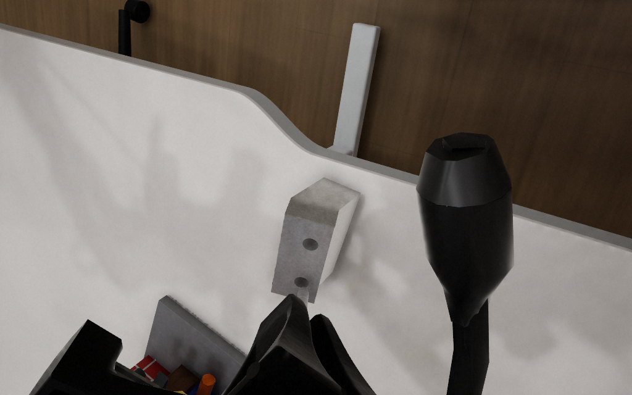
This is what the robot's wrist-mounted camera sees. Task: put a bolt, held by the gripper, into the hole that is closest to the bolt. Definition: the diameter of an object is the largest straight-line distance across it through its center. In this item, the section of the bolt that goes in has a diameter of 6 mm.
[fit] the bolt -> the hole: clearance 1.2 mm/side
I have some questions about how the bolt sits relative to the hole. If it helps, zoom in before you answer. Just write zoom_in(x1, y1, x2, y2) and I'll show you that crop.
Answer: zoom_in(260, 240, 360, 340)
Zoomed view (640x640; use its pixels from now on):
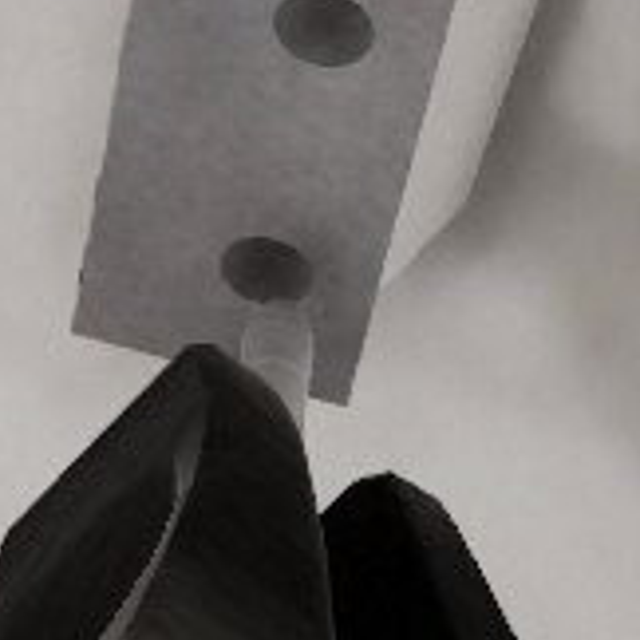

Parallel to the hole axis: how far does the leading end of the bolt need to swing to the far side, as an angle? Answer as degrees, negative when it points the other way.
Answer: -9.1

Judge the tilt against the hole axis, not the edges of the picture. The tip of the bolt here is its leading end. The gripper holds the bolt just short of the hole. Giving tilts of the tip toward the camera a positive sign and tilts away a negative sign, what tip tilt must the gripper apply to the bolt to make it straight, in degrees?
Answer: +9.1°

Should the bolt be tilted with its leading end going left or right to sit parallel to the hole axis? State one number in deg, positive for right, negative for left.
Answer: 5.2

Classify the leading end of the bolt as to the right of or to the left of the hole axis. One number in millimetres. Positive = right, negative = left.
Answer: 2.2

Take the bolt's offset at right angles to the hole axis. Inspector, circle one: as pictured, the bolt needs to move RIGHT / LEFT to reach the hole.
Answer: Left

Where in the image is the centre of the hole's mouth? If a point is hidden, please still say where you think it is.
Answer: [266, 271]

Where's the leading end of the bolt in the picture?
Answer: [282, 308]

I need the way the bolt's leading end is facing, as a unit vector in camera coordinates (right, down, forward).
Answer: [0.06, -0.48, 0.88]

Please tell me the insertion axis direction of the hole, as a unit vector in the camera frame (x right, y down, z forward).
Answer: [0.18, -0.58, 0.79]

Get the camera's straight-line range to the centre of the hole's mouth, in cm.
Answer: 26.7 cm

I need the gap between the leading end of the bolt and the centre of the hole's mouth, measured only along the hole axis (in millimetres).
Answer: 3.6

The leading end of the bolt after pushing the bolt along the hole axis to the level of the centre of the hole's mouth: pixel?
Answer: [291, 278]
